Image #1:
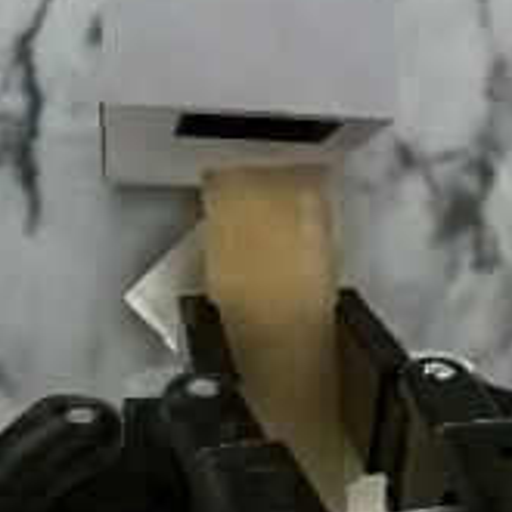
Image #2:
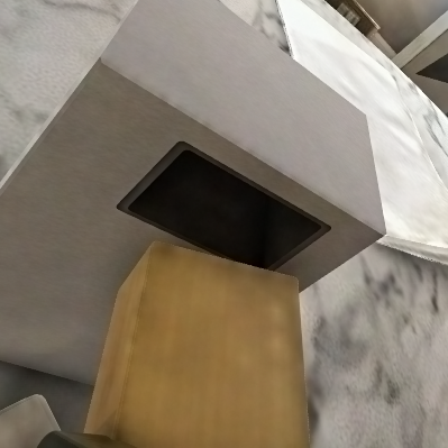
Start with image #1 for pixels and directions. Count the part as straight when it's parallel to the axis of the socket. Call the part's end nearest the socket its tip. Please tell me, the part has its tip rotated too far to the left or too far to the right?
Too far to the left.
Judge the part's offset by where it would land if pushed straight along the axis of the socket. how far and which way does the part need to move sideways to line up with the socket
1.7 mm left
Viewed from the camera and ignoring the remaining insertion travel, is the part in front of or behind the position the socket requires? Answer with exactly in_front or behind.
behind
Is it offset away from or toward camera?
Away
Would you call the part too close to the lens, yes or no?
No
